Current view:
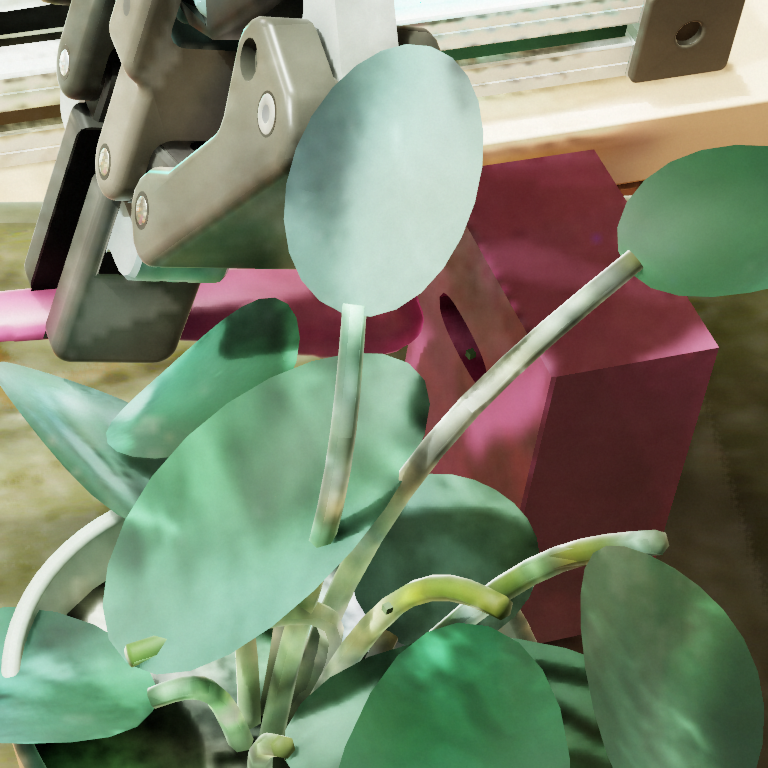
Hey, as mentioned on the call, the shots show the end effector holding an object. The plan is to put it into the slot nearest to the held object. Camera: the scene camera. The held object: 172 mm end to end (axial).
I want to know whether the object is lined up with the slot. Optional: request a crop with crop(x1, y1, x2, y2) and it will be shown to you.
crop(240, 80, 650, 490)
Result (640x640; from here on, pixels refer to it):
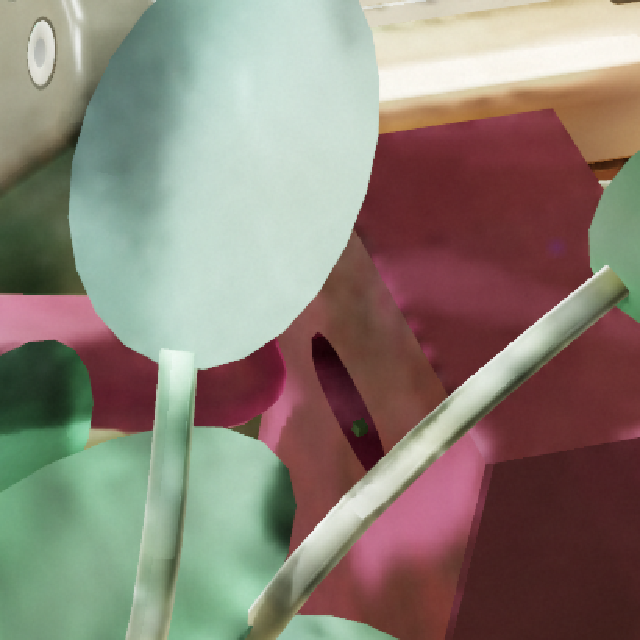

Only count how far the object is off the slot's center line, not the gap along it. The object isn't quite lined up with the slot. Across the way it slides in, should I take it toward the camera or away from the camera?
away

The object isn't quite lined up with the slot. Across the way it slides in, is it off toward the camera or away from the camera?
toward

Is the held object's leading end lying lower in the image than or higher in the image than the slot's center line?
Higher

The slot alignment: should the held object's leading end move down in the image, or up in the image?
Down

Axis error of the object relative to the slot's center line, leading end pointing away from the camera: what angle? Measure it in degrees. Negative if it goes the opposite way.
-1.1

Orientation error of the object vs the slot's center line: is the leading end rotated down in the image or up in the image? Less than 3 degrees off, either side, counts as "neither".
Down

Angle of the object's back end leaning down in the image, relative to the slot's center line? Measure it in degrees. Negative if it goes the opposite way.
-7.0
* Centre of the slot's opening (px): [348, 406]
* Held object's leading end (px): [283, 355]
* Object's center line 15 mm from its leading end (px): [158, 360]
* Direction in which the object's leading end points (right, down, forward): [0.95, -0.04, 0.31]
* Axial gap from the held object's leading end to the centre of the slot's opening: 8.8 mm
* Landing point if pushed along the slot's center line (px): [353, 343]
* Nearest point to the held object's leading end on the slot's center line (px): [278, 418]
